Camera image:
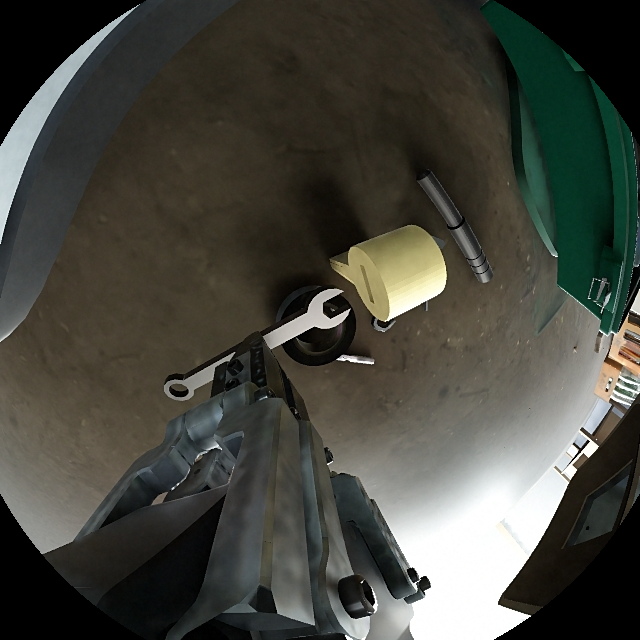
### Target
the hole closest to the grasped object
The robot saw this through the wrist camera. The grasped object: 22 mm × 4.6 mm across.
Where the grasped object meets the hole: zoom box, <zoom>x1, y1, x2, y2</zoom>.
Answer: <zoom>230, 210, 430, 410</zoom>
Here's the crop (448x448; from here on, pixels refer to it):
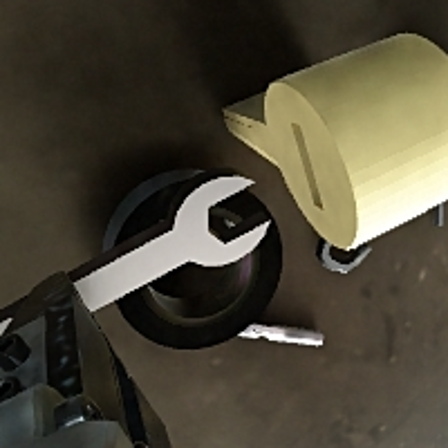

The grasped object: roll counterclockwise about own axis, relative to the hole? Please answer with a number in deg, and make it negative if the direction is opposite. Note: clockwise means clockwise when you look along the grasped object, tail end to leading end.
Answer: -11

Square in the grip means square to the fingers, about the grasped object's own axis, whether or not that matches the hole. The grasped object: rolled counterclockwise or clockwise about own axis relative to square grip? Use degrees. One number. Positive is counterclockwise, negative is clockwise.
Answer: -10

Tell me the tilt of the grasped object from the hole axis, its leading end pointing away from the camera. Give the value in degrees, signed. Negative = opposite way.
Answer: -4

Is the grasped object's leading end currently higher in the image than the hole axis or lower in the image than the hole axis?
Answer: lower

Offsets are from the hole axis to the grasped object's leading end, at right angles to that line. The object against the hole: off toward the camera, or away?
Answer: toward the camera

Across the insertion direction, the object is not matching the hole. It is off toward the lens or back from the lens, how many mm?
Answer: Toward the lens, 8.5 mm.

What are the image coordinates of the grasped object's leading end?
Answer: (258, 197)

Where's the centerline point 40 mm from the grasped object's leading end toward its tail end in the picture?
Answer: (94, 284)

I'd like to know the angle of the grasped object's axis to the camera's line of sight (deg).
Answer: 81°

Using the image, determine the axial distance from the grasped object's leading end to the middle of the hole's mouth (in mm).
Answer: 16.1 mm

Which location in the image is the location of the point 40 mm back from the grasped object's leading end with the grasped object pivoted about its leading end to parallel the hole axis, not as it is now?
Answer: (88, 275)
